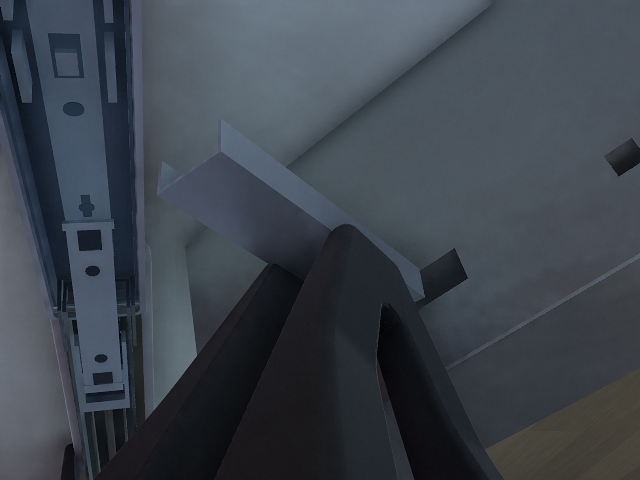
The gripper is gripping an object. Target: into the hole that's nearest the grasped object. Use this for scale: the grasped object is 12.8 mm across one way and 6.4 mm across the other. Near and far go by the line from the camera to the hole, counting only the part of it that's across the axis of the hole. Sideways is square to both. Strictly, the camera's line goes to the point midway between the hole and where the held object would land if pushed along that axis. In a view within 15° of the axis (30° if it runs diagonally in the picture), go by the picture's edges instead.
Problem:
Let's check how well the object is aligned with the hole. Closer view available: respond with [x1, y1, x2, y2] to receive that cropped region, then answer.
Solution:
[160, 120, 480, 440]
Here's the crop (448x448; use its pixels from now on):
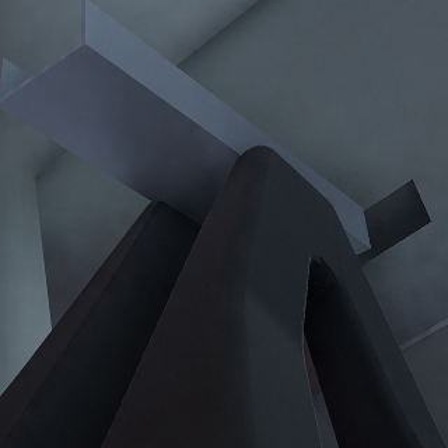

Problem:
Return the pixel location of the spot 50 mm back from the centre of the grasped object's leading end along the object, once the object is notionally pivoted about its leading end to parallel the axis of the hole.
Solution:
(47, 65)

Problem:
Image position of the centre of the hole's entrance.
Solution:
(379, 227)

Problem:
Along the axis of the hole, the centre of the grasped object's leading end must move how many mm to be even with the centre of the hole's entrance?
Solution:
4.3 mm

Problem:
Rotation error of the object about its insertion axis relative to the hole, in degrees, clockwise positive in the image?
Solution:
+8.2

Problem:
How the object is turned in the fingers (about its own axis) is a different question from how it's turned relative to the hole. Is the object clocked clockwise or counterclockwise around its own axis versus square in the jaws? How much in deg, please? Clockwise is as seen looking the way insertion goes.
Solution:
Counterclockwise, 1.1°

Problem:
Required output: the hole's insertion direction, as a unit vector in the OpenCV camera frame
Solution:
[0.63, 0.42, 0.66]

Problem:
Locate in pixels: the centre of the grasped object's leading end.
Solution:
(326, 247)

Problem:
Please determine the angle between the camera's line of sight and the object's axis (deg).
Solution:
42.6°

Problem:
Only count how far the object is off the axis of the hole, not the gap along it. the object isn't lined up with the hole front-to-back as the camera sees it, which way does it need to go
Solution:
forward, toward the camera

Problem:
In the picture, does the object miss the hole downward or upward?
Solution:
It misses downward in the picture.

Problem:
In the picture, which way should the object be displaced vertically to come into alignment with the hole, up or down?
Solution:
Up

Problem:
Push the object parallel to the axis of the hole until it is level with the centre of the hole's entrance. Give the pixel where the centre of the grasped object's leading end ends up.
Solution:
(343, 259)

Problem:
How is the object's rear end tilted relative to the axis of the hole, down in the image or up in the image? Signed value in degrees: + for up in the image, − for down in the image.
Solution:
+0.7

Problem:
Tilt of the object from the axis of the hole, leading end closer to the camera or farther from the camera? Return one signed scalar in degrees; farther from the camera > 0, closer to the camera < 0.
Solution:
-1.1
